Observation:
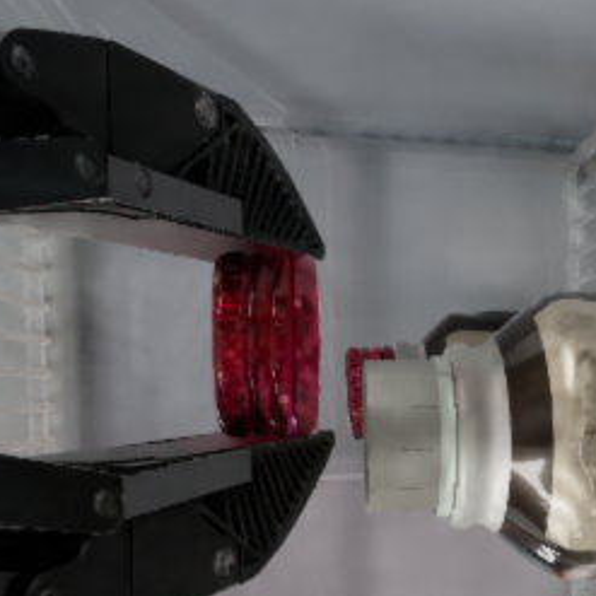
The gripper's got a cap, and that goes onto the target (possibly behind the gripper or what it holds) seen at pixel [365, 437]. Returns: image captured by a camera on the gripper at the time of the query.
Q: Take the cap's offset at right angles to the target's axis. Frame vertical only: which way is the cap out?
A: Toward the top
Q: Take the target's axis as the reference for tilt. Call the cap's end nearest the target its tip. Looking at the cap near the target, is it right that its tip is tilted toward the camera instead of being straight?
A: No
